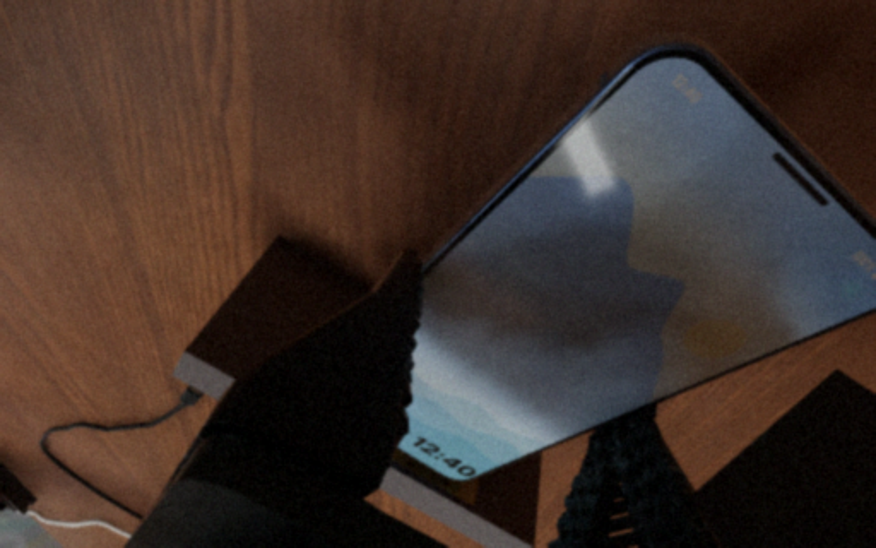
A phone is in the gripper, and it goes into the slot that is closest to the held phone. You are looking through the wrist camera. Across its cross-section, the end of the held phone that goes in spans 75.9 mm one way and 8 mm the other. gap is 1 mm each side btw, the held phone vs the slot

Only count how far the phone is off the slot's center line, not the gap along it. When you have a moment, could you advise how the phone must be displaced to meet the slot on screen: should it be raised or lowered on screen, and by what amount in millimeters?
Lowered, 2.4 mm
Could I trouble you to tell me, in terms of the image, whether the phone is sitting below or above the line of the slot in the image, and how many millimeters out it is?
Above, 2.4 mm
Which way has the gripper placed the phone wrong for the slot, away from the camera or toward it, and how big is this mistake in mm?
Toward the camera, 3.4 mm.
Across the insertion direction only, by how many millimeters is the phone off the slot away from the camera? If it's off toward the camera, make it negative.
-3.4 mm
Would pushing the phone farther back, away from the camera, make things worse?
No
